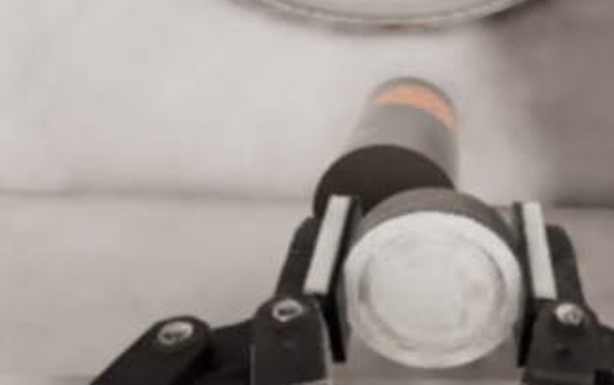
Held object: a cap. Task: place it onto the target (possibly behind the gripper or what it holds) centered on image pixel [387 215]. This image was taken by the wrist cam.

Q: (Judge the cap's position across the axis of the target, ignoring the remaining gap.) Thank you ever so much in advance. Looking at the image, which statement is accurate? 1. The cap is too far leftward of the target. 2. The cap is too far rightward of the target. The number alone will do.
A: 2
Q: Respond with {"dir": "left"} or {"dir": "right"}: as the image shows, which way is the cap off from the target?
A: {"dir": "right"}
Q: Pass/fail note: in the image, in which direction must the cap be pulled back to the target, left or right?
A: Left
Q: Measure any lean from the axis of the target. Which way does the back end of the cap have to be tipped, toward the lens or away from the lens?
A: Toward the lens
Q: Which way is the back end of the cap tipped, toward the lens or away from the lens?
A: Away from the lens
